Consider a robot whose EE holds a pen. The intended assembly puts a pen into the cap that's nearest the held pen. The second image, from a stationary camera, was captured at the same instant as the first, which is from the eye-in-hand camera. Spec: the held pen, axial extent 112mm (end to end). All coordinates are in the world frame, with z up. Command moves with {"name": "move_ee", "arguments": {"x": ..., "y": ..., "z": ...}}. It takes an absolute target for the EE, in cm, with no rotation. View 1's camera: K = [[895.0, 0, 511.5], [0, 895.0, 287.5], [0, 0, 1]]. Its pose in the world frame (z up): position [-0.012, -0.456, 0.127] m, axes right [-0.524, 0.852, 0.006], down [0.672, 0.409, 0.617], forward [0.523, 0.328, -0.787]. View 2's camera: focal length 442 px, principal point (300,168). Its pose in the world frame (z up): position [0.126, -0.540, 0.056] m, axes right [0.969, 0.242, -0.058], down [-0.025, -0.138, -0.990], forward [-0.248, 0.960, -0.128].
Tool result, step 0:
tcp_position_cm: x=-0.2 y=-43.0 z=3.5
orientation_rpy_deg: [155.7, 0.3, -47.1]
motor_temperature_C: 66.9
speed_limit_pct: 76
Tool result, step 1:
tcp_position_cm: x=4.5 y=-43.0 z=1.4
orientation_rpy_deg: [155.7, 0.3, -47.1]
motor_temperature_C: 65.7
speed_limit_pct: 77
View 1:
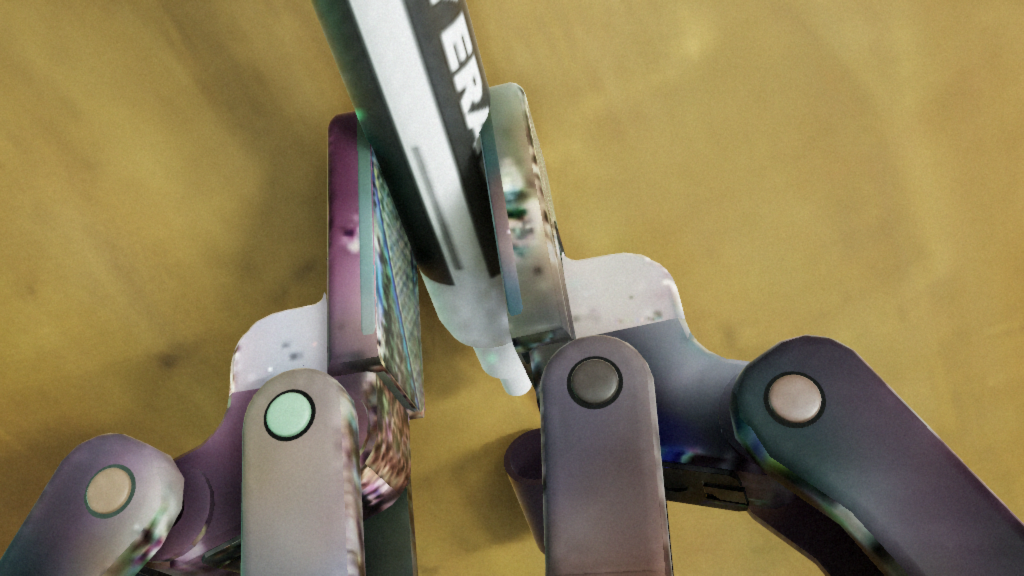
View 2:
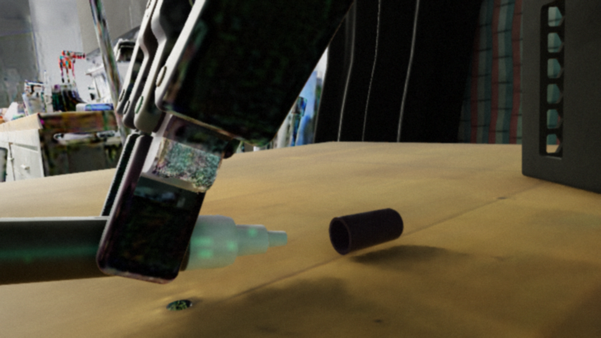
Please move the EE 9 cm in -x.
{"name": "move_ee", "arguments": {"x": -4.5, "y": -43.0, "z": 1.4}}
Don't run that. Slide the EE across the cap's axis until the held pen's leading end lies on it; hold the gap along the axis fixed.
{"name": "move_ee", "arguments": {"x": 4.6, "y": -43.1, "z": 1.1}}
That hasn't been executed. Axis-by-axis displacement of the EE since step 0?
x=4.7 y=0.0 z=-2.1
